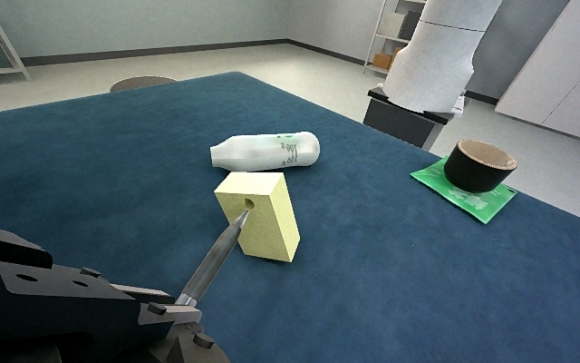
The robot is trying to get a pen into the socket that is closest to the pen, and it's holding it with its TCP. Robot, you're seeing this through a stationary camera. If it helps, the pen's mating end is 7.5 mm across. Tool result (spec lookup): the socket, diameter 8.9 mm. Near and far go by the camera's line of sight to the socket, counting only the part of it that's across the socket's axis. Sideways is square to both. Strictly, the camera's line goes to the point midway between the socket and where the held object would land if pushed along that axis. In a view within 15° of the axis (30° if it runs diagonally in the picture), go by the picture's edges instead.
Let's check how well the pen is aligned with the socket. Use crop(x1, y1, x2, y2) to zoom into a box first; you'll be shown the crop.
crop(190, 180, 290, 280)
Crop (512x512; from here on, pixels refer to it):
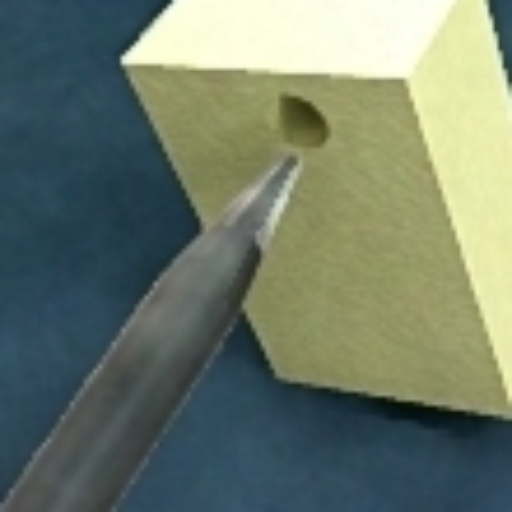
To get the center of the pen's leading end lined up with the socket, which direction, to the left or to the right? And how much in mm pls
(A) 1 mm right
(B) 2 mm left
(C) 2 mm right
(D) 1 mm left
B
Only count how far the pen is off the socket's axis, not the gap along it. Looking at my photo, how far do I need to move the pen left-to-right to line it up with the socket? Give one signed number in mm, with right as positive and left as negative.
-2 mm
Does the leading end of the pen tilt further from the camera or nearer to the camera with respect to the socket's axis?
nearer
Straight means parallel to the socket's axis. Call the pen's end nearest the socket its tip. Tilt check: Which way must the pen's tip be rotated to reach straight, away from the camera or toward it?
The tip must be rotated 7° away from the camera.
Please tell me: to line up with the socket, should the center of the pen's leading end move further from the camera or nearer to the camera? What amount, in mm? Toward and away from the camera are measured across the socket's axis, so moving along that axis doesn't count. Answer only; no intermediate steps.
3 mm nearer
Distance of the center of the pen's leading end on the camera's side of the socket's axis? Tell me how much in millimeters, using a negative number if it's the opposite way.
-3
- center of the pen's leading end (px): (291, 160)
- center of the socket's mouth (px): (295, 121)
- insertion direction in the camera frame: [0.32, -0.59, 0.74]
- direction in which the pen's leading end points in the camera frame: [0.37, -0.66, 0.66]
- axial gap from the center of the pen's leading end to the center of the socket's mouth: 3 mm
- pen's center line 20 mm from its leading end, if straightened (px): (208, 283)
